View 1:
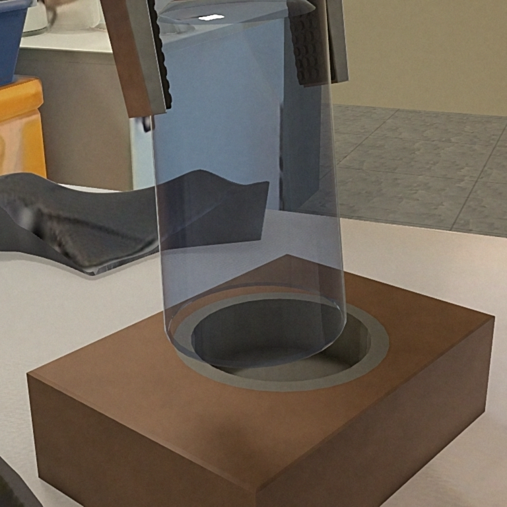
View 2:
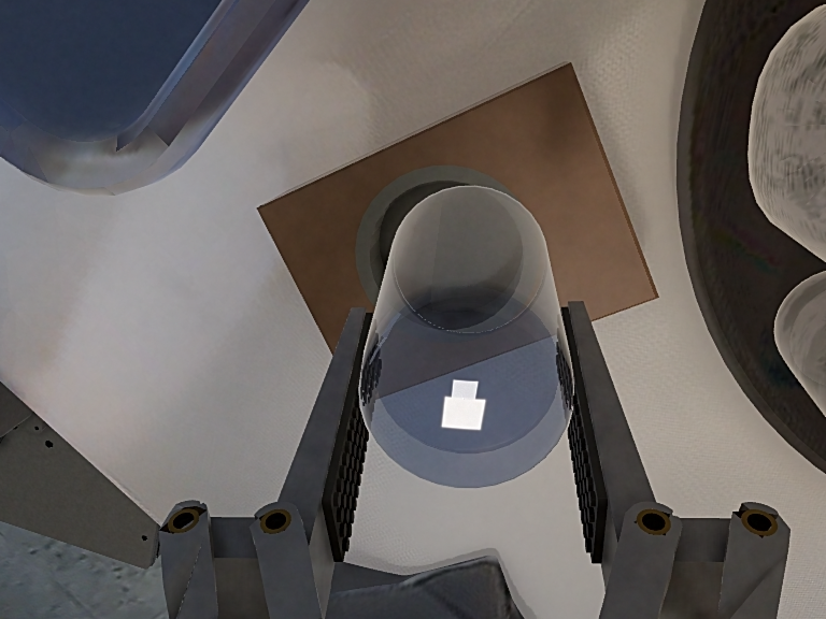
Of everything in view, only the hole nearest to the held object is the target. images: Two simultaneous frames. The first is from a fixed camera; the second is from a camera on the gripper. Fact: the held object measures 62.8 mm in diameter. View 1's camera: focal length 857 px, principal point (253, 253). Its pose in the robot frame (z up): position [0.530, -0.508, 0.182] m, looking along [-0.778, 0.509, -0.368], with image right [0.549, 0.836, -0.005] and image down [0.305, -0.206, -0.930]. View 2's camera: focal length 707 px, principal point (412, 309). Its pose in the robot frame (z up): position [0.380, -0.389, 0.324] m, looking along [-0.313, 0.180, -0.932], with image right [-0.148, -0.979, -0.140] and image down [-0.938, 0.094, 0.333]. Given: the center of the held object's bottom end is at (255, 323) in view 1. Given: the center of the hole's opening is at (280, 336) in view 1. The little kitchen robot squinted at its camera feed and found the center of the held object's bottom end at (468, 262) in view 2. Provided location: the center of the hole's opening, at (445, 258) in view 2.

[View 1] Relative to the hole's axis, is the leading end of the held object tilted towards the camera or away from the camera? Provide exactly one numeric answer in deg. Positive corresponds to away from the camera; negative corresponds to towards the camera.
1.2
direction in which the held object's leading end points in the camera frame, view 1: [0.06, 0.92, 0.39]
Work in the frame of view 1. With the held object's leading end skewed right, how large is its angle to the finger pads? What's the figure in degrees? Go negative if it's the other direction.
0.5
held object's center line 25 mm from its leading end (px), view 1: (251, 257)
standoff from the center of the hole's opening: 0.7 cm
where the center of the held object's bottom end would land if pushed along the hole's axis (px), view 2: (469, 257)
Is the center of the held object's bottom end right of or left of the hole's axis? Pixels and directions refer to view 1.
left
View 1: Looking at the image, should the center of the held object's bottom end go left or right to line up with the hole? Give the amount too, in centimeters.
0.9 cm right
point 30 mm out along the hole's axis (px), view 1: (281, 257)
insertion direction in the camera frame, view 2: [0.14, -0.33, 0.93]
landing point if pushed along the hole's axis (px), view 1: (255, 342)
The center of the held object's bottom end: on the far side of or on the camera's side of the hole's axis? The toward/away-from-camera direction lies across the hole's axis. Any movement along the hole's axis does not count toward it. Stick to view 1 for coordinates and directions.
camera's side
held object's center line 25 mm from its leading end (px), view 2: (468, 281)
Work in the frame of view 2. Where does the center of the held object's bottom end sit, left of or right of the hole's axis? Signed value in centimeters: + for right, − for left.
1.0
